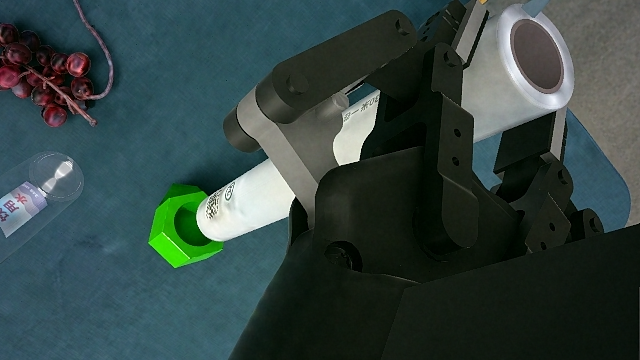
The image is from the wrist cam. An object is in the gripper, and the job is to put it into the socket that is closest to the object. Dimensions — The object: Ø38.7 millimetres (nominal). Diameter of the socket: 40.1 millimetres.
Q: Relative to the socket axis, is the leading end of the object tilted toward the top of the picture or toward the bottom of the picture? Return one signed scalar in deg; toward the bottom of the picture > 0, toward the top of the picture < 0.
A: -8
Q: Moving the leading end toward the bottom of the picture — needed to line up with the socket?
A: No
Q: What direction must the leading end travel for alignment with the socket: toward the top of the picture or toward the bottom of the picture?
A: Up
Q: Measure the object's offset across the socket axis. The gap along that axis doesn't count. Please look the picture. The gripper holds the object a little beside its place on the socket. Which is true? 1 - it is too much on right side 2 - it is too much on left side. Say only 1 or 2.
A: 1
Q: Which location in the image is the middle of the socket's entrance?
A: (196, 223)
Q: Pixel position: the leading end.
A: (219, 218)
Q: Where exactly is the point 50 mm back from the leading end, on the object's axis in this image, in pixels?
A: (243, 205)
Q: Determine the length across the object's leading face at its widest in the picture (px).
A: 48 px
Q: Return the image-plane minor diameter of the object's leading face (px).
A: 45 px
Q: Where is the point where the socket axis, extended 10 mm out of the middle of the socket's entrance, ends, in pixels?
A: (201, 220)
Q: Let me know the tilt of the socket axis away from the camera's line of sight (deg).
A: 29°
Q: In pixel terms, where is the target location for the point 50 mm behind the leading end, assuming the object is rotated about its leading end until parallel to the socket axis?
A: (248, 198)
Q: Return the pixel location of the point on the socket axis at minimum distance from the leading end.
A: (213, 211)
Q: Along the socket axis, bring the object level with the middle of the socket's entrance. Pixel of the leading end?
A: (202, 229)
